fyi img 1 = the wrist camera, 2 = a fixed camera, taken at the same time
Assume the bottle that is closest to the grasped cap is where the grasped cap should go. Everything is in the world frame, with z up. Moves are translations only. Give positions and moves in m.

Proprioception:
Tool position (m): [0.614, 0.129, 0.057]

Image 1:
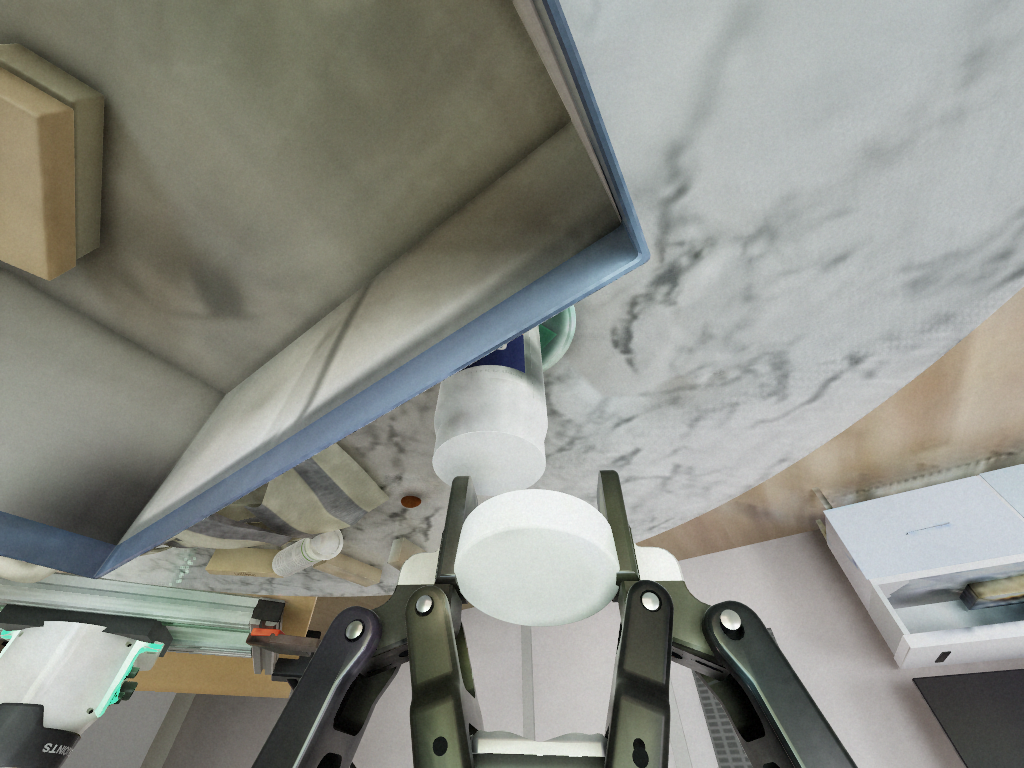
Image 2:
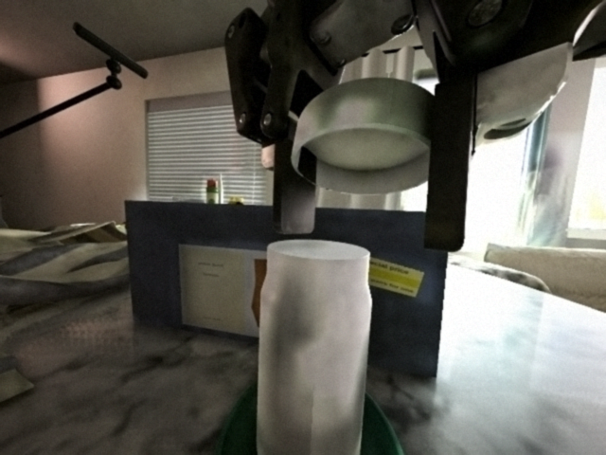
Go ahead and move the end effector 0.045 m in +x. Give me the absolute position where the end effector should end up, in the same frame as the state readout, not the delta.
[0.659, 0.129, 0.057]
